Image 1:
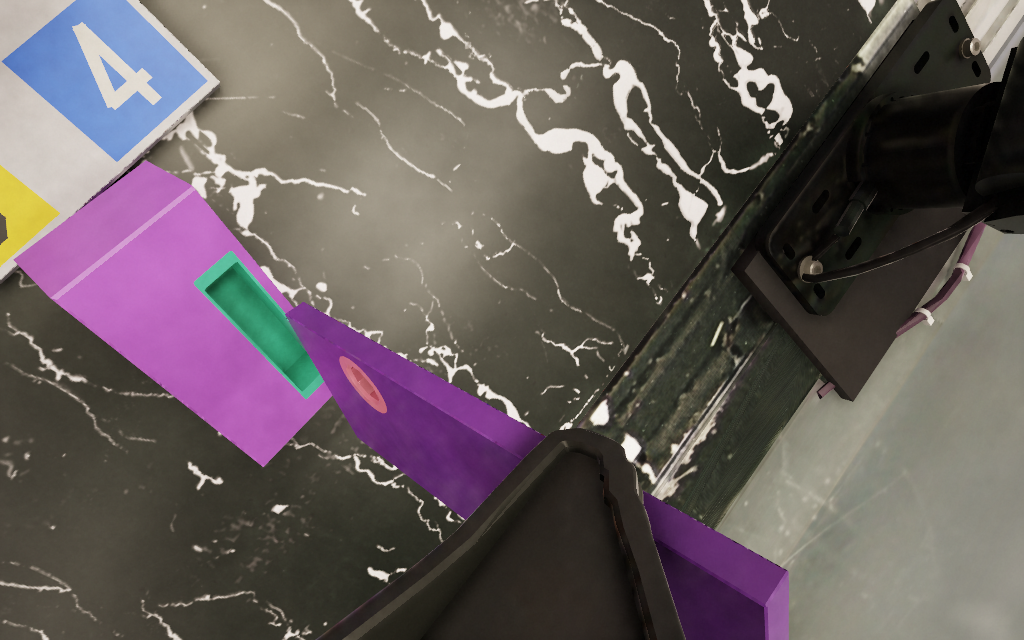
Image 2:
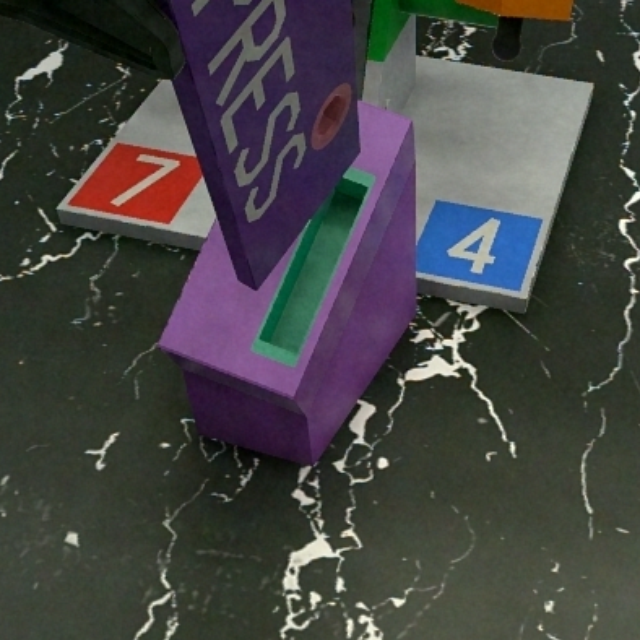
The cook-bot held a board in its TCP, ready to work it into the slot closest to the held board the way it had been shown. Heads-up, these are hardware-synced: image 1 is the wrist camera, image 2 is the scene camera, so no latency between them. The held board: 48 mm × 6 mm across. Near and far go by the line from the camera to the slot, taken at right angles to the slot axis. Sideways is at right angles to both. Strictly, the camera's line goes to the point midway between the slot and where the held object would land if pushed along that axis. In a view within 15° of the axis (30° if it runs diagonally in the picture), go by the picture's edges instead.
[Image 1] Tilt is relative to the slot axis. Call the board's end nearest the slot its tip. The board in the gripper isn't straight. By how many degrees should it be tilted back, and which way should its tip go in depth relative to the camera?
8°, tip toward the camera

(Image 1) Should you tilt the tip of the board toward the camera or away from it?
toward

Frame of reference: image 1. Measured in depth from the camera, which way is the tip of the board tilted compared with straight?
Away from the camera

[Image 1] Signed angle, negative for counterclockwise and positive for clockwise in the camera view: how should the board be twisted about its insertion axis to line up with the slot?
-10°

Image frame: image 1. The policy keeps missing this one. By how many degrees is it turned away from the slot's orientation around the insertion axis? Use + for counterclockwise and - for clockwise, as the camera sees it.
-10°

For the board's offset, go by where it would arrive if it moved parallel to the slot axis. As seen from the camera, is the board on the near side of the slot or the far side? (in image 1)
near

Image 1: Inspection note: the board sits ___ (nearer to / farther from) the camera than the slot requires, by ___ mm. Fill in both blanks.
Nearer to, 2 mm

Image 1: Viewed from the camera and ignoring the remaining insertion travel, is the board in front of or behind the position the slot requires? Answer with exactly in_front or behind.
in_front
